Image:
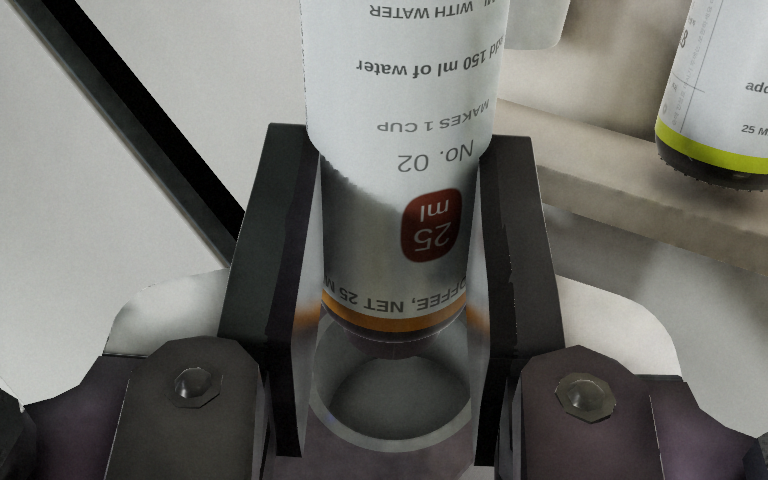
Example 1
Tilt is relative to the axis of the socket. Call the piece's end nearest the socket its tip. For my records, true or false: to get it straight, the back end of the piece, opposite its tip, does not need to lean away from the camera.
True
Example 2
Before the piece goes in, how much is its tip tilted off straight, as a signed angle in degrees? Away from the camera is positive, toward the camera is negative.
-9°
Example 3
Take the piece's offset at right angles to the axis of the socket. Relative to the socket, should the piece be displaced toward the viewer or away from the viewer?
Toward the viewer
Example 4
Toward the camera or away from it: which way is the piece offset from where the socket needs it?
Away
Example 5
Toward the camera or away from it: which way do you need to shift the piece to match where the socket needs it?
Toward
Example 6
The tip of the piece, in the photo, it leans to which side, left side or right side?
left
